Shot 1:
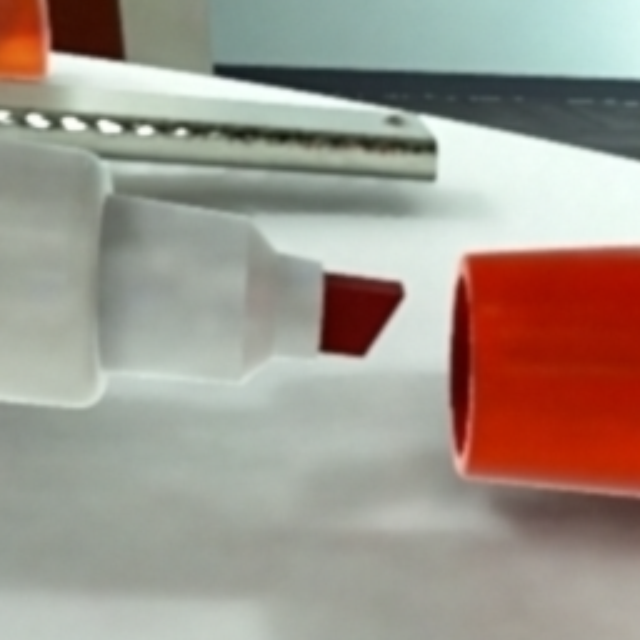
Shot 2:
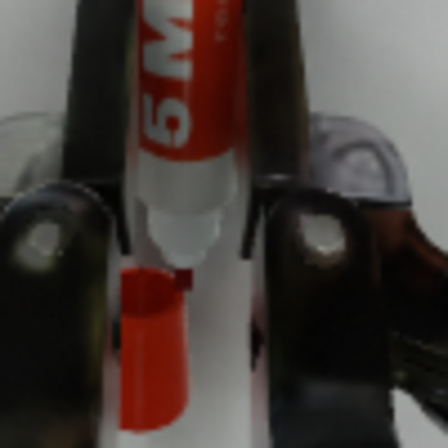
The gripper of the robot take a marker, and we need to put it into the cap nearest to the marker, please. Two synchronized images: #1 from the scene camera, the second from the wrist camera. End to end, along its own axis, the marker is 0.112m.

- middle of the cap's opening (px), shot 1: x=460, y=367
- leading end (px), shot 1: x=401, y=309
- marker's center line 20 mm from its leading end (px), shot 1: x=101, y=270
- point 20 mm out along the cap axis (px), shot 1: x=149, y=357
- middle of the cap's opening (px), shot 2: x=141, y=292
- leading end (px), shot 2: x=183, y=283
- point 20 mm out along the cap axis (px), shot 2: x=142, y=193
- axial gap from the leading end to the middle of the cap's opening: 0.003 m
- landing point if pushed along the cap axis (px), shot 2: x=182, y=299
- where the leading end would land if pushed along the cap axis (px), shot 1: x=450, y=311

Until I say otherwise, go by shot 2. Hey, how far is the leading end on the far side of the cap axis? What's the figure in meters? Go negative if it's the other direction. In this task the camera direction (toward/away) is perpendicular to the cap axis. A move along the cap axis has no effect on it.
-0.002

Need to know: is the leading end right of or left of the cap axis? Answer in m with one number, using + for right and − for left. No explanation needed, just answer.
+0.007

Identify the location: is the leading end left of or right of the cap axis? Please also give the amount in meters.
right, 0.007 m

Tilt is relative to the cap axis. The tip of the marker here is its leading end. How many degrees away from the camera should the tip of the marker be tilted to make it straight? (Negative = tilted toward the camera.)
-5°

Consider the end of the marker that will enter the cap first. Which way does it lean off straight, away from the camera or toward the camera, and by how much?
Away from the camera, 5°
